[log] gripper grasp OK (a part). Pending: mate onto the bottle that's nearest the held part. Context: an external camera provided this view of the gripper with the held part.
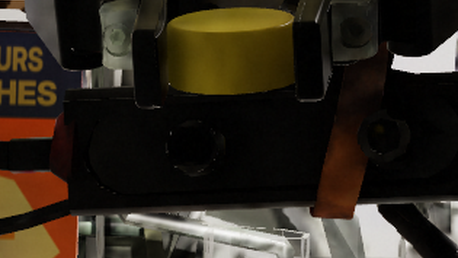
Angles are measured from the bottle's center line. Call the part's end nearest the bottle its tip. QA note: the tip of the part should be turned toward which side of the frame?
Left
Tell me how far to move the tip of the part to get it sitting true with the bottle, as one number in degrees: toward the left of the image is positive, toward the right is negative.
5°
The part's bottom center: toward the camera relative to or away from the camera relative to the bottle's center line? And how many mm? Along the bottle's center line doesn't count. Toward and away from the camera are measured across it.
Unclear from this view: probably between 5.0 mm toward and 11.0 mm away. A closer look or another angle would help.
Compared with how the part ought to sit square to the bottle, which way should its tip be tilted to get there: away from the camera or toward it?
Toward it
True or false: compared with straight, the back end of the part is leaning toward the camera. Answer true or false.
true
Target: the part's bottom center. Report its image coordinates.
(234, 80)
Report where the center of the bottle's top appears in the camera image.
(257, 232)
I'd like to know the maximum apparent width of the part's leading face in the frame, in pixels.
131 px
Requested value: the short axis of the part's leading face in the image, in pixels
28 px
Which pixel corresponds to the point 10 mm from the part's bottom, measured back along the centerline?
(232, 42)
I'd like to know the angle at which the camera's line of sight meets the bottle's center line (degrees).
84°
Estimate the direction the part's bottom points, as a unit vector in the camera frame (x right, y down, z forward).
[0.05, 0.96, 0.26]
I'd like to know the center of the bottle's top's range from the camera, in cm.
76.8 cm
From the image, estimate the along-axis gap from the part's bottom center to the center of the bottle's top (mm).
39.9 mm
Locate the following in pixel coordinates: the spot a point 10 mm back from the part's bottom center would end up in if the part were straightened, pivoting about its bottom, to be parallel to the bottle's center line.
(236, 42)
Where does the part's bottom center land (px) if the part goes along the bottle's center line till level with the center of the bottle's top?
(228, 232)
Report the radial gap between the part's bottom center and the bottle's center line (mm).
8.2 mm
